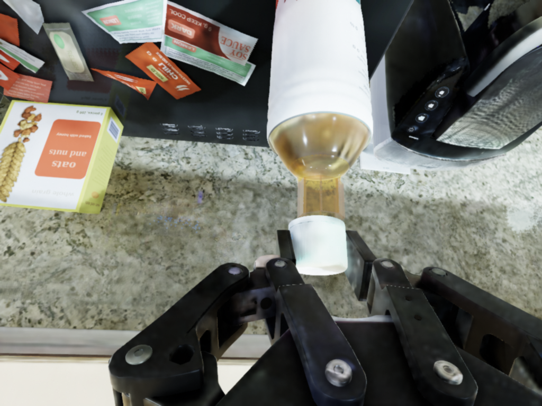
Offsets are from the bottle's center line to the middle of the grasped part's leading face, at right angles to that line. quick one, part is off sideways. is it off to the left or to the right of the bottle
to the left
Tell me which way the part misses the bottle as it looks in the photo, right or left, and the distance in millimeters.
Left, 2.7 millimeters
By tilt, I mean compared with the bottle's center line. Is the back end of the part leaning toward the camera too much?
Yes
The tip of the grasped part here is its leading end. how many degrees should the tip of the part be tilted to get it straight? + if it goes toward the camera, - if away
+6°
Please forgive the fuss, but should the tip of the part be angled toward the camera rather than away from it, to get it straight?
Yes
